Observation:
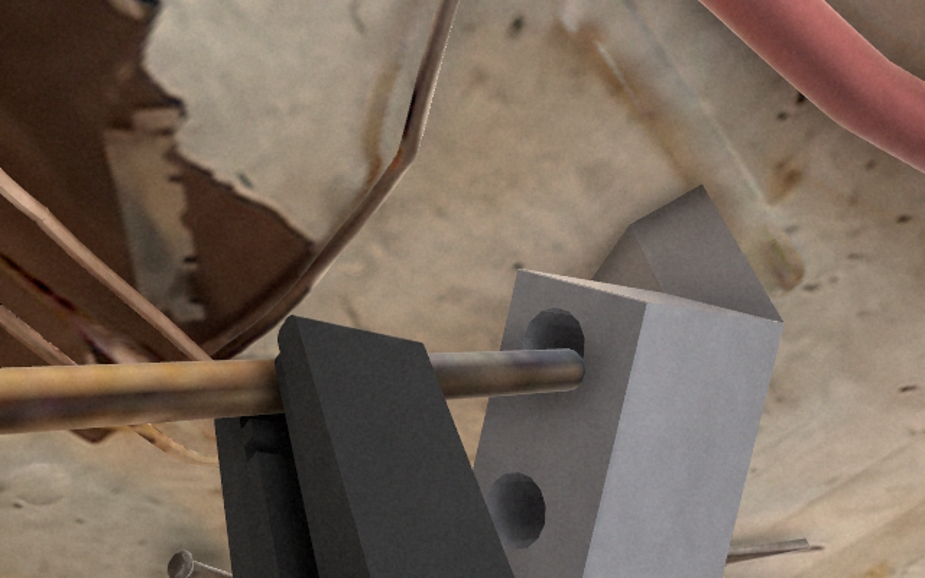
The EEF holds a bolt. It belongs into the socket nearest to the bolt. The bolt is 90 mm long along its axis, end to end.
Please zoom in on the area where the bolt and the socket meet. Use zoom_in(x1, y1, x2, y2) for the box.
zoom_in(400, 190, 720, 510)
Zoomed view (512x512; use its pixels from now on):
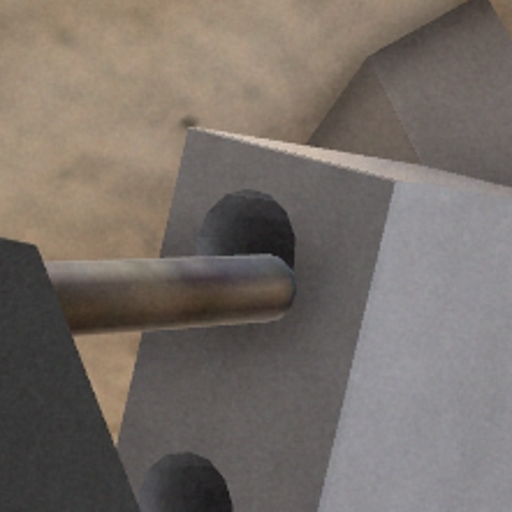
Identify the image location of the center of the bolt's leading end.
(277, 287)
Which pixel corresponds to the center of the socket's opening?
(244, 250)
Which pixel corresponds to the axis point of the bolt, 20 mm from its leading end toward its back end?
(112, 296)
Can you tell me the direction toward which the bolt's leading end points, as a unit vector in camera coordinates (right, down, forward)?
[0.70, 0.02, 0.72]
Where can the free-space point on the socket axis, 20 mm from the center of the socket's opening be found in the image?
(92, 238)
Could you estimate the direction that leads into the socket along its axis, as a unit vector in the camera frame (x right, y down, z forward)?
[0.65, 0.09, 0.75]
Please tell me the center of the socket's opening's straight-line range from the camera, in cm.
15.0 cm
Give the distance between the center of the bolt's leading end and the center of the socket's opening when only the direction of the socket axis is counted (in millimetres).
1.3 mm
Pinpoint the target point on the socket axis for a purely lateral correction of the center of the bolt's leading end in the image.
(235, 250)
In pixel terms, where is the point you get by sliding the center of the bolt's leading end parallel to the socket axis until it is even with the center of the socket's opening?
(286, 288)
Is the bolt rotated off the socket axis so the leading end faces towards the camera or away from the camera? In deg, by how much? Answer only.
Towards, 3°
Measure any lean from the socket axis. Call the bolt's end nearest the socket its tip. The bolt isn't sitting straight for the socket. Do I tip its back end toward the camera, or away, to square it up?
Toward
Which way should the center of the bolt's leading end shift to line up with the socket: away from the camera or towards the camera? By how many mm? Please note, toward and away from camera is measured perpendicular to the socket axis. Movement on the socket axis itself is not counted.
Away, 4.6 mm
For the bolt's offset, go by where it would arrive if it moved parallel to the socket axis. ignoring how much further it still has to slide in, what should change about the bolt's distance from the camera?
make it farther
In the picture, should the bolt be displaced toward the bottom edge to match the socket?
No
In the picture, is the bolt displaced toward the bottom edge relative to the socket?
Yes
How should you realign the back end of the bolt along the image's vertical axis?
Tilt it up
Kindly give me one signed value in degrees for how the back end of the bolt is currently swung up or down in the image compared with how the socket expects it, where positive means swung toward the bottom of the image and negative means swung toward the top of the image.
+4°
